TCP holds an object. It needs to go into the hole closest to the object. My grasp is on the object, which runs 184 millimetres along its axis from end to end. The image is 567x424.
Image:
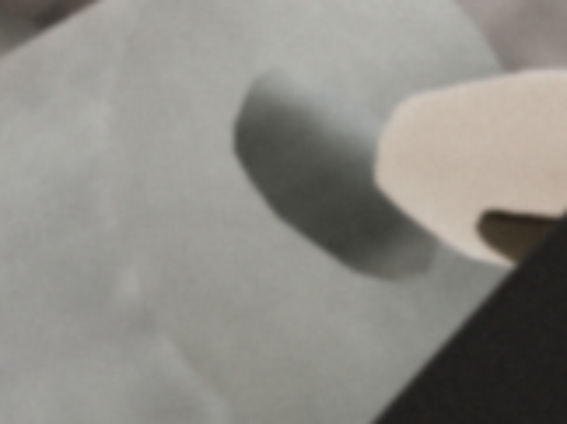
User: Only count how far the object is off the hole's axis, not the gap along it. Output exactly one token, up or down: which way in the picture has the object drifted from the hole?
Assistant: down

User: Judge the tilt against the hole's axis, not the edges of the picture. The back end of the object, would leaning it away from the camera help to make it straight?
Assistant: Yes

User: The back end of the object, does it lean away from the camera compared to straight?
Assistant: No

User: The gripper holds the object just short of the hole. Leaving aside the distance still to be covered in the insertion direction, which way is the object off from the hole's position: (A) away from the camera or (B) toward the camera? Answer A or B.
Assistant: B

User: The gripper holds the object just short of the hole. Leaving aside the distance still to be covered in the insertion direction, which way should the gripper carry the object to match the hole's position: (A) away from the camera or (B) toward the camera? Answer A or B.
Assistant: A

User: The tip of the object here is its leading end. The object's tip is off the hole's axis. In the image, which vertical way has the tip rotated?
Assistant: Up

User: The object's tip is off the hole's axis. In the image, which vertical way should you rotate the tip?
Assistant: Down

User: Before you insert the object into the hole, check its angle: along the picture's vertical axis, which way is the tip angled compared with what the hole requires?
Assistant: Up
